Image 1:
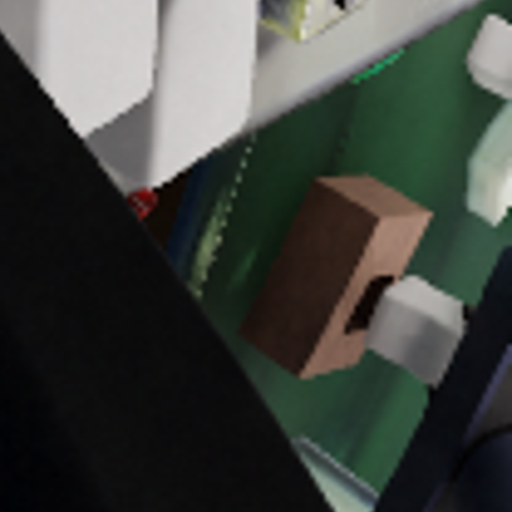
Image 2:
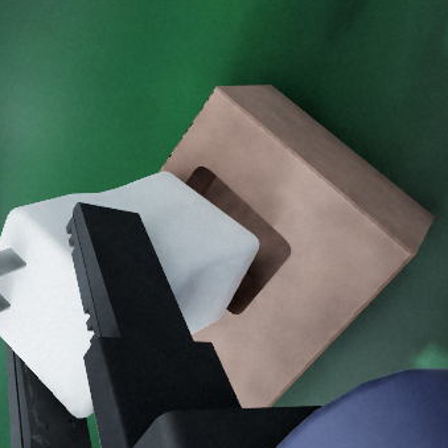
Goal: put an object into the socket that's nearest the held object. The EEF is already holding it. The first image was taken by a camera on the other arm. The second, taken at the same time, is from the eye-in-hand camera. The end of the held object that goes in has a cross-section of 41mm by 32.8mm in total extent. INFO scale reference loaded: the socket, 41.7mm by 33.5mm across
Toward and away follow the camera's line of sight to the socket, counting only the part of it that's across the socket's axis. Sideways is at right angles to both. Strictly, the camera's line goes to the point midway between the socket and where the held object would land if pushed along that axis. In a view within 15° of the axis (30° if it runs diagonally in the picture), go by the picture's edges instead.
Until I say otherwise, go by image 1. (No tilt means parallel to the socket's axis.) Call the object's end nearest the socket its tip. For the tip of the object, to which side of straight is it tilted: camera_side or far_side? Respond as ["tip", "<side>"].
["tip", "camera_side"]
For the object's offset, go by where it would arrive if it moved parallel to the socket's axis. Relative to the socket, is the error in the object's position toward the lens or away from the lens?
Away from the lens
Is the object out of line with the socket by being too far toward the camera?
No
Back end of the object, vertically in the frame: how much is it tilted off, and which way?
3°, up
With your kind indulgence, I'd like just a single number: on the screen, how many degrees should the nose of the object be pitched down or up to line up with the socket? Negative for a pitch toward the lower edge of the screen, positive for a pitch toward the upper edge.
+3°
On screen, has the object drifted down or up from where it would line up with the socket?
Up
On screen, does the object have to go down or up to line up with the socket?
Down
